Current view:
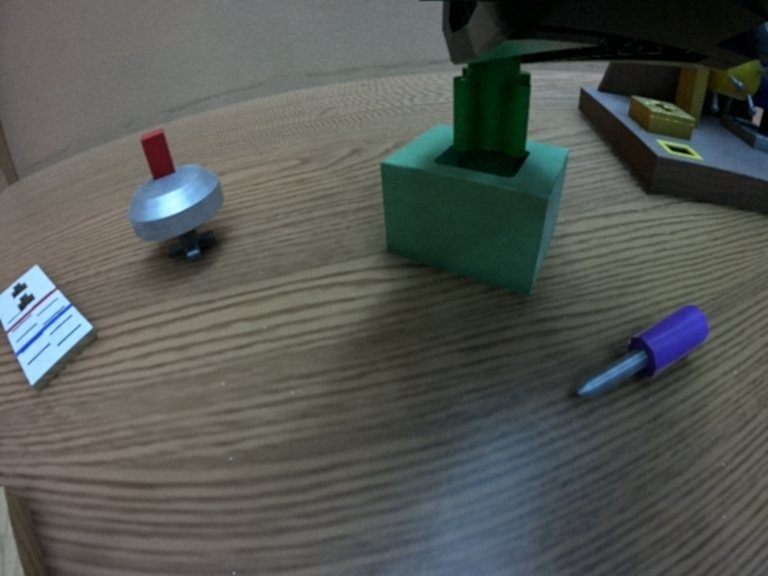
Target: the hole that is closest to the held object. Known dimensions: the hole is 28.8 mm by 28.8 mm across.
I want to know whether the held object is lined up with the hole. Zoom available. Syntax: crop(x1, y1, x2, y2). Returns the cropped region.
crop(370, 0, 590, 220)
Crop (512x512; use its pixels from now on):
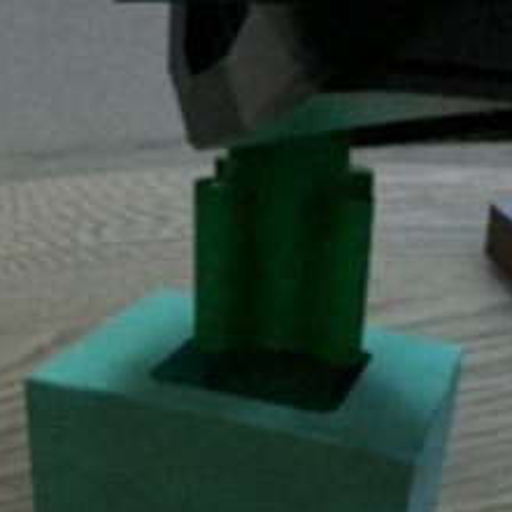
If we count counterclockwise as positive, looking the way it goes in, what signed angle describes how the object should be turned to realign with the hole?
-12°
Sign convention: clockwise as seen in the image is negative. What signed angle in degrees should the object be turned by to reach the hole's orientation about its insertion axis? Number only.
-12
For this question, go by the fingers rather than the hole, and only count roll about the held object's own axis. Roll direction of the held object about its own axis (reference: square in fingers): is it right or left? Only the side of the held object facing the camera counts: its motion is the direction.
left
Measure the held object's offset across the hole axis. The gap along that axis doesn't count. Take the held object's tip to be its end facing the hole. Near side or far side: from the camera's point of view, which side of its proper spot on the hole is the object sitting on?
Far side
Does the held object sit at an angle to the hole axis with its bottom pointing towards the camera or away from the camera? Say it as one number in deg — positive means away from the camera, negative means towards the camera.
1
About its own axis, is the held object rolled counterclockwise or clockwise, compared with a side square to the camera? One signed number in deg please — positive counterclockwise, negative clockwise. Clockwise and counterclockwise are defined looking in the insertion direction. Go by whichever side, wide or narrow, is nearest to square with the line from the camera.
-4
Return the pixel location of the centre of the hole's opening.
[265, 362]
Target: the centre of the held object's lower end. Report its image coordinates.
[282, 328]
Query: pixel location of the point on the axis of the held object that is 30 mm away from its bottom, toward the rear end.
[290, 147]
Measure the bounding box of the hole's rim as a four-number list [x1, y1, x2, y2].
[140, 320, 376, 417]
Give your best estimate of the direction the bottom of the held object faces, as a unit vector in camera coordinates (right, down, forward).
[0.07, 0.74, 0.67]
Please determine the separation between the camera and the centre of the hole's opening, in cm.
14.4 cm
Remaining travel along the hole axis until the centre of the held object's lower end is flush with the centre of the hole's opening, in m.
0.0022 m
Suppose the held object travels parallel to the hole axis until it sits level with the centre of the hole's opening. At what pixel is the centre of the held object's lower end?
[282, 341]
